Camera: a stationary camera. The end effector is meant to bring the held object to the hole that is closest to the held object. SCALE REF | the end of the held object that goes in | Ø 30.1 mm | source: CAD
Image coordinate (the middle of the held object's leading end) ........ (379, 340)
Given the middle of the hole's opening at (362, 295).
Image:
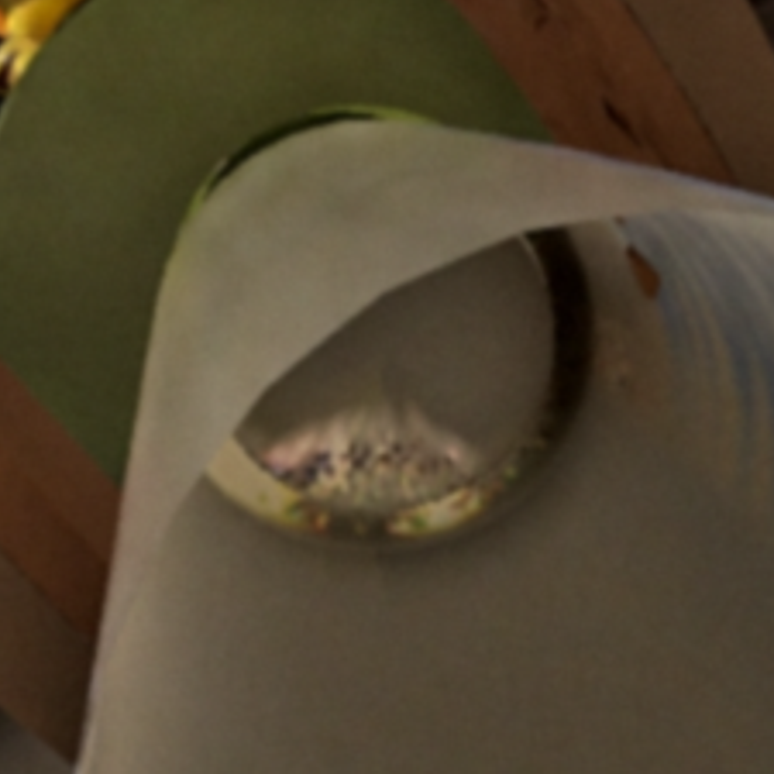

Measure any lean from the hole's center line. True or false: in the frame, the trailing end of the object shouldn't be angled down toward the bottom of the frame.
True
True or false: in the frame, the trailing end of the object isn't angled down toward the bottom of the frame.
False
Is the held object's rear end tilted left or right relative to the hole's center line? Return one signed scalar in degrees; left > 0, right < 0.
-3
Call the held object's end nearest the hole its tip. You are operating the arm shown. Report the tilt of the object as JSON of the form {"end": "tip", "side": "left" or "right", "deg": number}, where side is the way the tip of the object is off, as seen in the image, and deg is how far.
{"end": "tip", "side": "left", "deg": 3}
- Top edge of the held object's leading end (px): (396, 118)
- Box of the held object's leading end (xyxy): [156, 118, 588, 539]
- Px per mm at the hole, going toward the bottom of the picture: 11.6
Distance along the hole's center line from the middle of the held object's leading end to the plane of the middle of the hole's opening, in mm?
Can't tell exactly from nearly end-on: roughly 10 to 21 mm. A look from the side would help.
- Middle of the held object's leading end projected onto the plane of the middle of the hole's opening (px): (358, 298)
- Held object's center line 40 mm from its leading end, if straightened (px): (517, 654)
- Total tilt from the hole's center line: 3°
